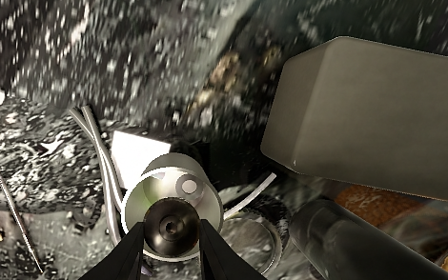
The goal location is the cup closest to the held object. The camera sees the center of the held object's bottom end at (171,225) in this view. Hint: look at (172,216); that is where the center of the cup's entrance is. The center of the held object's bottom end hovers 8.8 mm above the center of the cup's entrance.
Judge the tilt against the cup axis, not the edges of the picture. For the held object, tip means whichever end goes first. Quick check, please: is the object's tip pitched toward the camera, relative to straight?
No
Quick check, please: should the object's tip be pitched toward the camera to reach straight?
Yes
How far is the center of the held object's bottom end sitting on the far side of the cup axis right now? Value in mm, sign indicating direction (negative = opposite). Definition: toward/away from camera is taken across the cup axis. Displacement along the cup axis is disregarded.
+0.5
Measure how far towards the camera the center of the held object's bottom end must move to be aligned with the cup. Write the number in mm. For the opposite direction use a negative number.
+0.5
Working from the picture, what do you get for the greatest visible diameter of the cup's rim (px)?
96 px
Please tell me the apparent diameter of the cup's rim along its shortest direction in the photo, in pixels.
87 px
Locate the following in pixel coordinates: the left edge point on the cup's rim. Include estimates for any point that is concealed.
(124,213)
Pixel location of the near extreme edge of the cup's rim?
(174,170)
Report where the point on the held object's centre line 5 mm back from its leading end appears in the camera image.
(171,227)
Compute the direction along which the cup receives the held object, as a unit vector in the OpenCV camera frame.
[0.02, -0.22, 0.98]
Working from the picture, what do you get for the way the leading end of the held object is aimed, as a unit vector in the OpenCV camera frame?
[0.00, 0.12, 0.99]
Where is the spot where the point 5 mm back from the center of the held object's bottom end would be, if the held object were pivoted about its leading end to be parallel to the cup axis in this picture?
(171,230)
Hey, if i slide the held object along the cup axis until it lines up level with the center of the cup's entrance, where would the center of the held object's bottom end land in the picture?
(172,217)
